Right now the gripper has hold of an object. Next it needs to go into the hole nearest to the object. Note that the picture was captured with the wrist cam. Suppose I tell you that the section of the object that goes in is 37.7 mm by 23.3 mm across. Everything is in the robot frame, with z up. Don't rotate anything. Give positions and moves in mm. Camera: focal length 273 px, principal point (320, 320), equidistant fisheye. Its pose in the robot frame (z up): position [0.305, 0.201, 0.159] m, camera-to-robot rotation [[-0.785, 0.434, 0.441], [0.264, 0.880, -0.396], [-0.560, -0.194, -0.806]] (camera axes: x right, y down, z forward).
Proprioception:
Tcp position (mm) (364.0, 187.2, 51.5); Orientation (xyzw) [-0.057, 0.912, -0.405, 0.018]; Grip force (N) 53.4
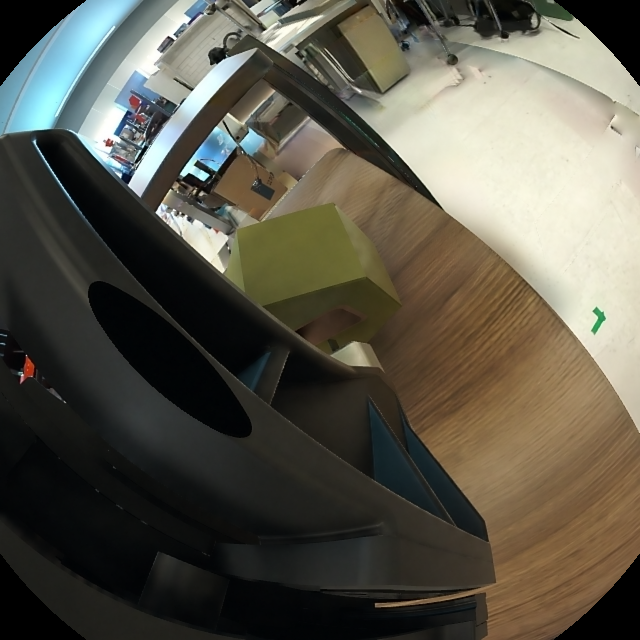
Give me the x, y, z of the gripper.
(364.0, 187.2, 51.5)
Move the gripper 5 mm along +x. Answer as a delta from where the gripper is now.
(5.0, 0.0, 0.0)
